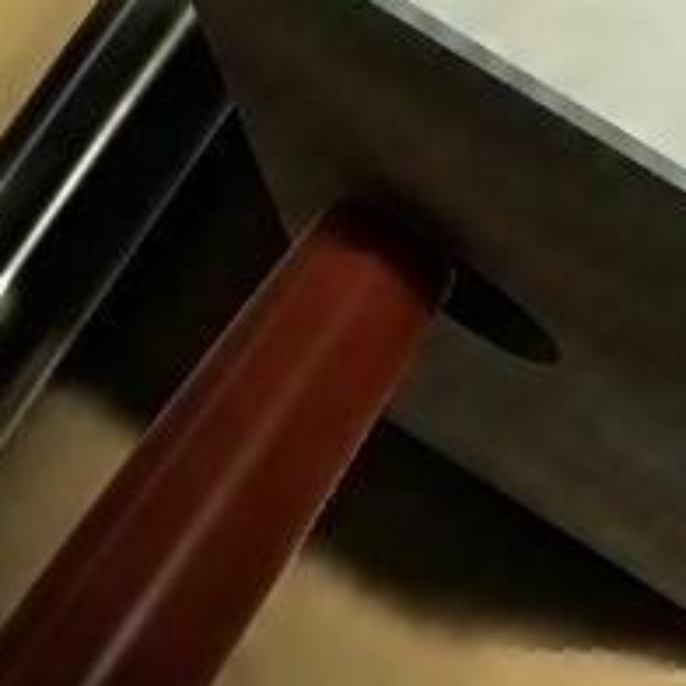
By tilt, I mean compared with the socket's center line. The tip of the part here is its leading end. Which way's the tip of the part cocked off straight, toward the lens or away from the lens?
Away

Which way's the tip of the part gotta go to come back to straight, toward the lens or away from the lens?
Toward

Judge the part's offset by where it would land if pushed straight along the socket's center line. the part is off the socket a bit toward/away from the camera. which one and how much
toward, 6.1 mm

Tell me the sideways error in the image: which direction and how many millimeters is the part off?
Left, 4.6 mm

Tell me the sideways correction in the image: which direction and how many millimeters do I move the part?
Right, 4.6 mm

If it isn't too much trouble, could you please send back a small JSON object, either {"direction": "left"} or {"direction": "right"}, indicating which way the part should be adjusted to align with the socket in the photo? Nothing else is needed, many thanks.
{"direction": "right"}

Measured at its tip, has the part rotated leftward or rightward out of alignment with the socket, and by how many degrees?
Leftward, 2°

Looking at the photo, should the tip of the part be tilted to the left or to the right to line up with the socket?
To the right.
